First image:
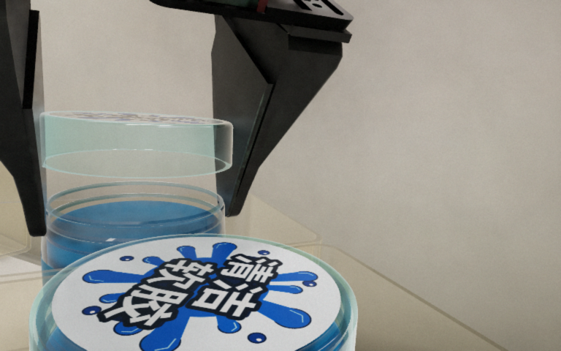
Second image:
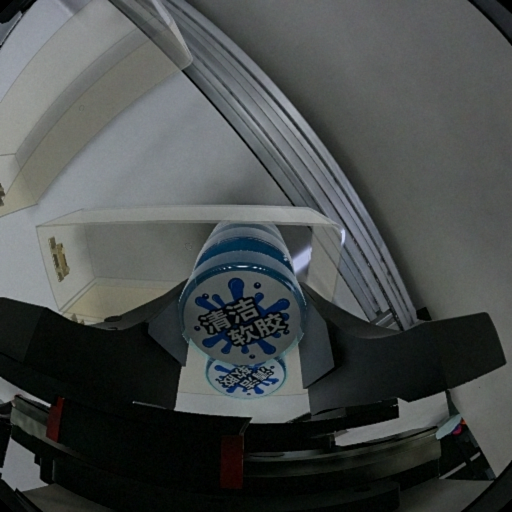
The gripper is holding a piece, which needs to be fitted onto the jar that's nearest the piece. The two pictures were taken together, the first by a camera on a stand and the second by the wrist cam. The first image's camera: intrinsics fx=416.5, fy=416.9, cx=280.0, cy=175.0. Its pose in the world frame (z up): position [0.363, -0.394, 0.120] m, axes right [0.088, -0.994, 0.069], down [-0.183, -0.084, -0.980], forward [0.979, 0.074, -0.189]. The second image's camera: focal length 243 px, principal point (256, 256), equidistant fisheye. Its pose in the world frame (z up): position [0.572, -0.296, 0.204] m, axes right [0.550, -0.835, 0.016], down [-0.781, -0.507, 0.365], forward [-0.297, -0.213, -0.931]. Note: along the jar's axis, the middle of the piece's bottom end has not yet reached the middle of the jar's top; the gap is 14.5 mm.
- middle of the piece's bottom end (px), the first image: (141, 161)
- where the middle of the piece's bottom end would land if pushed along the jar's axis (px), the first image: (141, 199)
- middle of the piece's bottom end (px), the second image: (242, 307)
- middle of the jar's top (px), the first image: (139, 197)
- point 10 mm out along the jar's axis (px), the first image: (139, 171)
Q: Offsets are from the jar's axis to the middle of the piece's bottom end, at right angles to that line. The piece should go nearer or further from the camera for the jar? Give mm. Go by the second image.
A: Nearer, 3 mm.
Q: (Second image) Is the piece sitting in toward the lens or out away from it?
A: out
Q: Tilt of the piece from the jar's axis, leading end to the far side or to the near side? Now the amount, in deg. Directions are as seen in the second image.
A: far side, 1°
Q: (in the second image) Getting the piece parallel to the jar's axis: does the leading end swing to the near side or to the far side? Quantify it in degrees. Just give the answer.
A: near side, 1°
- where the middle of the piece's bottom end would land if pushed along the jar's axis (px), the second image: (243, 293)
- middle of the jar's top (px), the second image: (243, 289)
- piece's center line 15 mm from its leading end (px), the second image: (241, 323)
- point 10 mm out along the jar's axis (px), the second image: (242, 298)
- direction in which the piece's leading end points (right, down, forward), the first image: [-0.07, 0.98, 0.17]
